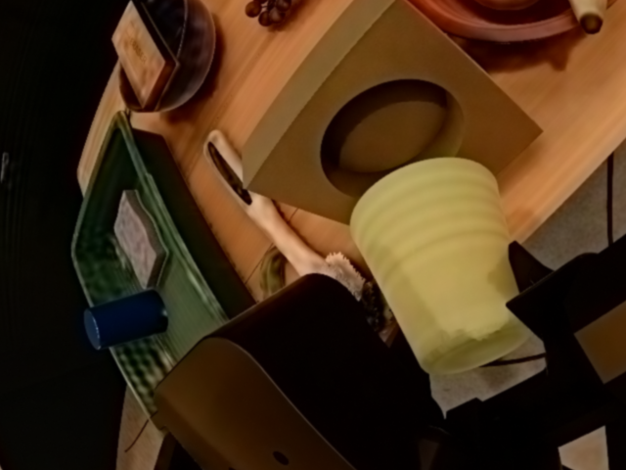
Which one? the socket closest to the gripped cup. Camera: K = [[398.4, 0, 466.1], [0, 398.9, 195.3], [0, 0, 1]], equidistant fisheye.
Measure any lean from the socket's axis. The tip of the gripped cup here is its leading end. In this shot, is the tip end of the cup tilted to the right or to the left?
It's tilted to the right.
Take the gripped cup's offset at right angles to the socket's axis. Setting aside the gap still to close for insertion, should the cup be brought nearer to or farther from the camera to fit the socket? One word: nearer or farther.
nearer
